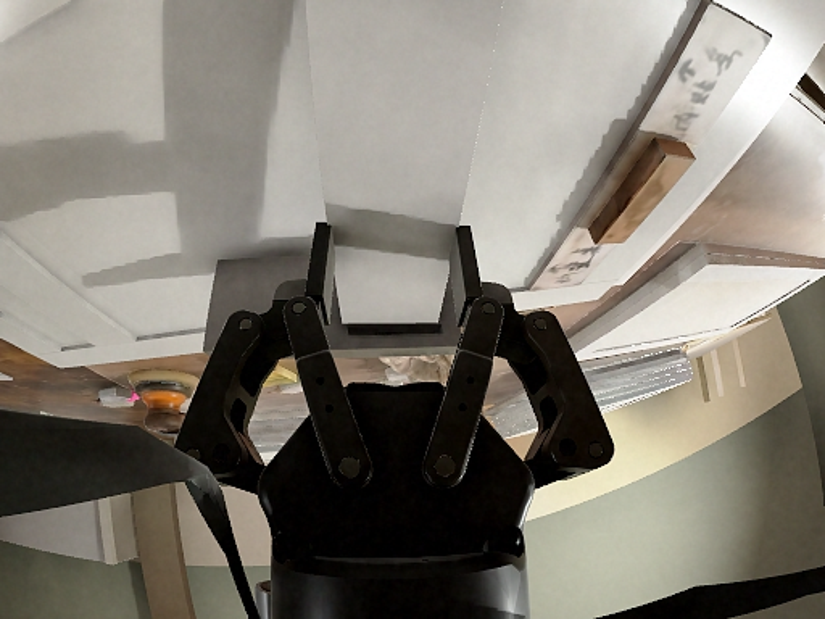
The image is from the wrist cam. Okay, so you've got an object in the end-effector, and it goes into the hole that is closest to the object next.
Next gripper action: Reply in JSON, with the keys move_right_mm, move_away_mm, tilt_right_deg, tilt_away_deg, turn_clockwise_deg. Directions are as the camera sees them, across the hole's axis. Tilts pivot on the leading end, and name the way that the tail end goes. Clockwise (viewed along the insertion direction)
{"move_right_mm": 2.7, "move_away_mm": -4.6, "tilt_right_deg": 0, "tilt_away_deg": -10, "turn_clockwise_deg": -1}

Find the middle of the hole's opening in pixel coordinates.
(394, 330)

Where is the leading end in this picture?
(390, 319)

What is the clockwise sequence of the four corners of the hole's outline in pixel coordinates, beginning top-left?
(346, 326), (441, 324), (442, 333), (346, 335)

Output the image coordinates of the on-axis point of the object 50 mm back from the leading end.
(391, 261)

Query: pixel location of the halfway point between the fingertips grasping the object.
(392, 233)

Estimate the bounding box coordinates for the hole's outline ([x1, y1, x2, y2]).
[346, 324, 442, 335]

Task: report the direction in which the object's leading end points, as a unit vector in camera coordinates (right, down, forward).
[-0.06, 0.55, 0.83]

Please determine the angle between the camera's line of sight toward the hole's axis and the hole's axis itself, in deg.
21°

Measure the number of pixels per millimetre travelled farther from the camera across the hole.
1.6

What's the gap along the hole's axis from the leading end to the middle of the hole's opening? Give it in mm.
Can't tell exactly at this size: about 0 to 14 mm. A closer look would help.

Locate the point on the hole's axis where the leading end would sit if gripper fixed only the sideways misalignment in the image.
(394, 327)

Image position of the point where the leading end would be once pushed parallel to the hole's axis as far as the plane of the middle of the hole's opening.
(390, 322)
